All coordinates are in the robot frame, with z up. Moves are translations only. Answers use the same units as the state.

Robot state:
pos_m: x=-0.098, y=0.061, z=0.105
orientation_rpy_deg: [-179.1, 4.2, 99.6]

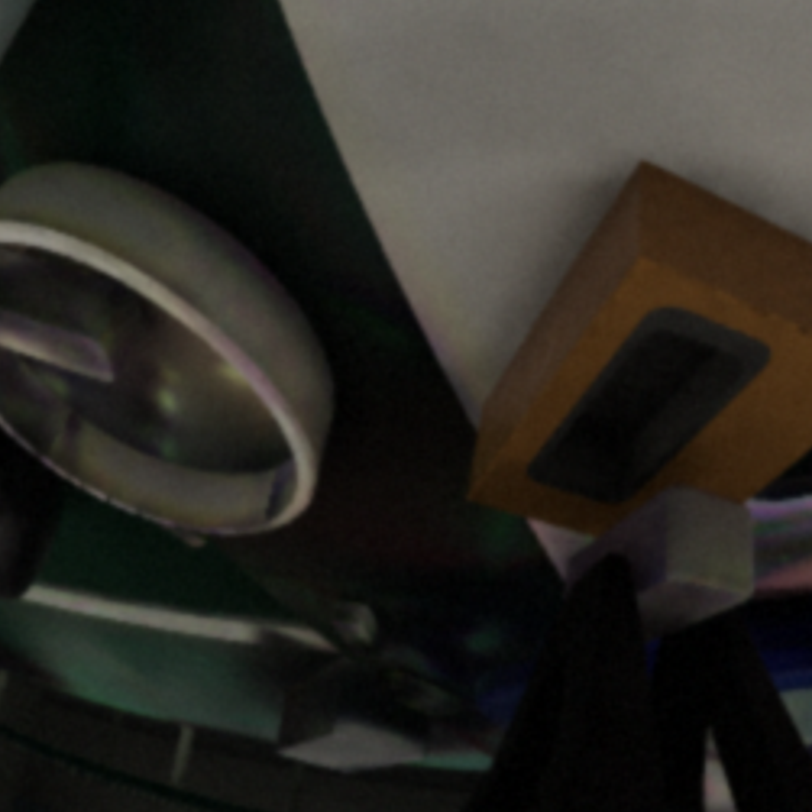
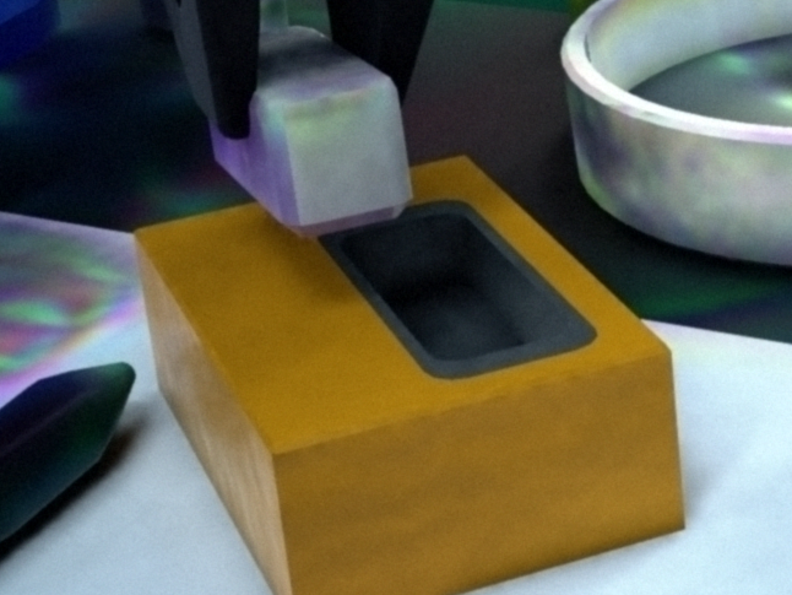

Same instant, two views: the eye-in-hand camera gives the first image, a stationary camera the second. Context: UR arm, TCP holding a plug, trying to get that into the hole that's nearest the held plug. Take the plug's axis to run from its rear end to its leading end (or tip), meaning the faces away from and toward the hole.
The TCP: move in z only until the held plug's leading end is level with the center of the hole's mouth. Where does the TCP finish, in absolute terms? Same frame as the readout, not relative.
x=-0.098, y=0.061, z=0.097
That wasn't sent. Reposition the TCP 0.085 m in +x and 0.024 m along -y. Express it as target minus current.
x=0.085, y=-0.024, z=0.000
